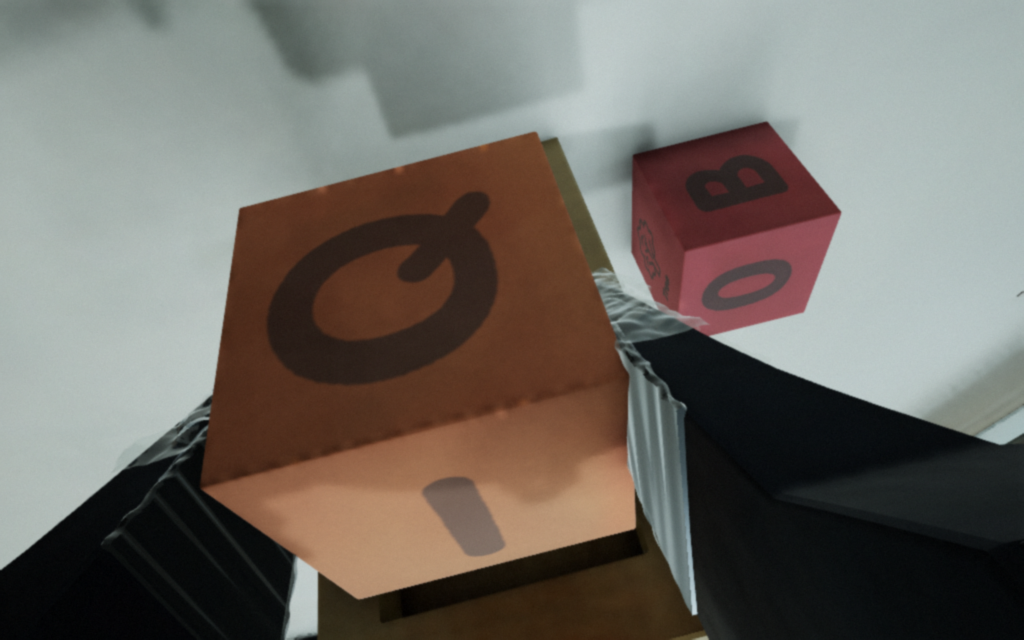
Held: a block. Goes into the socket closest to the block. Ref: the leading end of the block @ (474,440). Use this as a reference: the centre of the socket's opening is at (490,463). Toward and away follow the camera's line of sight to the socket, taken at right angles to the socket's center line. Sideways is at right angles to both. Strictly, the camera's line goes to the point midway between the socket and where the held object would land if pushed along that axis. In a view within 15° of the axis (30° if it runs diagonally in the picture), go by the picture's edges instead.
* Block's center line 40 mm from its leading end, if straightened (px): (412,320)
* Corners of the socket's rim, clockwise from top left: (367,395), (576,337), (649,552), (380,624)

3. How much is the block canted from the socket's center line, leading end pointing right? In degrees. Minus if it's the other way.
-1

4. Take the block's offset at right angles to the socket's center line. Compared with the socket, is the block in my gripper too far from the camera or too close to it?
It's too close to the camera.

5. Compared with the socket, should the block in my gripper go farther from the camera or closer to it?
It should go farther from the camera.
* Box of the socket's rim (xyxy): [367, 337, 649, 624]
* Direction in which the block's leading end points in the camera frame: [0.17, 0.61, 0.77]
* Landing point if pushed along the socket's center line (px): (492,474)

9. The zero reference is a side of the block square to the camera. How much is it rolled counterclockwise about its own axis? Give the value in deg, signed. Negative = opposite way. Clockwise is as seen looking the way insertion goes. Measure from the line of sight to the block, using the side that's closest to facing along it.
-13
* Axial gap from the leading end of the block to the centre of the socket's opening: 17 mm
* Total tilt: 1 degree
